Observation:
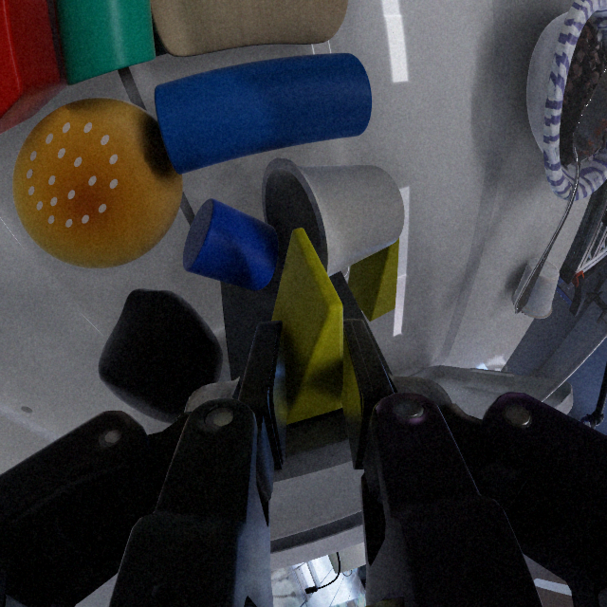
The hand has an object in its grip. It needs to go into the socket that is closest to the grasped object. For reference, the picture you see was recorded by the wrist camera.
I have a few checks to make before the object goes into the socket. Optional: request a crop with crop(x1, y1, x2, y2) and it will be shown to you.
crop(110, 240, 410, 540)
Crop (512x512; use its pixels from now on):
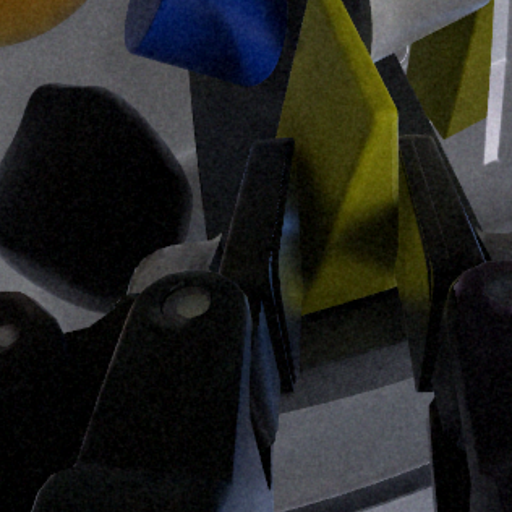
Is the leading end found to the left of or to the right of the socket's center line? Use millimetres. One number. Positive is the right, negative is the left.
-2.5
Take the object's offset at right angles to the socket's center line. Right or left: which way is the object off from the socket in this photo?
It's off to the left.
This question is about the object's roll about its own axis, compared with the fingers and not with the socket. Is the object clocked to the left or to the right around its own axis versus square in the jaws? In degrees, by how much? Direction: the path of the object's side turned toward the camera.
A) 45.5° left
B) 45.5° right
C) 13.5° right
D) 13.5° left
C
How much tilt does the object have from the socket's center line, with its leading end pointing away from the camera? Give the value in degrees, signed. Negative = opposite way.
-1.8
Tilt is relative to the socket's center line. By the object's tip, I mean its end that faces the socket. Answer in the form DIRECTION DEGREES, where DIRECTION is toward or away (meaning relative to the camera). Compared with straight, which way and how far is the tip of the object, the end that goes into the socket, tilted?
toward 1.8
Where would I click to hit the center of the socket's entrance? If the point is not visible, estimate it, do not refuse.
(339, 236)
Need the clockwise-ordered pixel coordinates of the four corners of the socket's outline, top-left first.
(272, 188), (368, 161), (417, 290), (305, 323)
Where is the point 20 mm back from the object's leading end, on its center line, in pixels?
(310, 177)
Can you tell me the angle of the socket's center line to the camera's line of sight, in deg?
27.8
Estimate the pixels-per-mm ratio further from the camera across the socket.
4.4
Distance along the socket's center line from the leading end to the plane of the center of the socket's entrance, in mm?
1.5 mm
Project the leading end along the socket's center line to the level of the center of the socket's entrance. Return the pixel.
(327, 239)
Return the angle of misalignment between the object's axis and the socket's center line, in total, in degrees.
1.9
